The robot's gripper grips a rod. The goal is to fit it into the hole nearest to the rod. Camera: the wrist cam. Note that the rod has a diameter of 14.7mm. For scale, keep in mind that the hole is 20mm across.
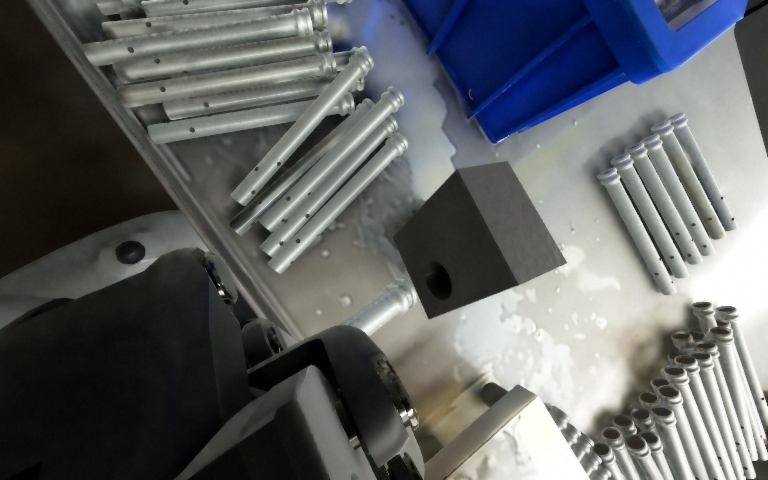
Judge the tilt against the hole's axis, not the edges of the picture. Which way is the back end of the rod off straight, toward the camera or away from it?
Toward the camera, by 6°.
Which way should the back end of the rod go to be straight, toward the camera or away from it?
Away from the camera, by 6°.
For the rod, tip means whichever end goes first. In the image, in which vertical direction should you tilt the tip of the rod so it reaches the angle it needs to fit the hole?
Down
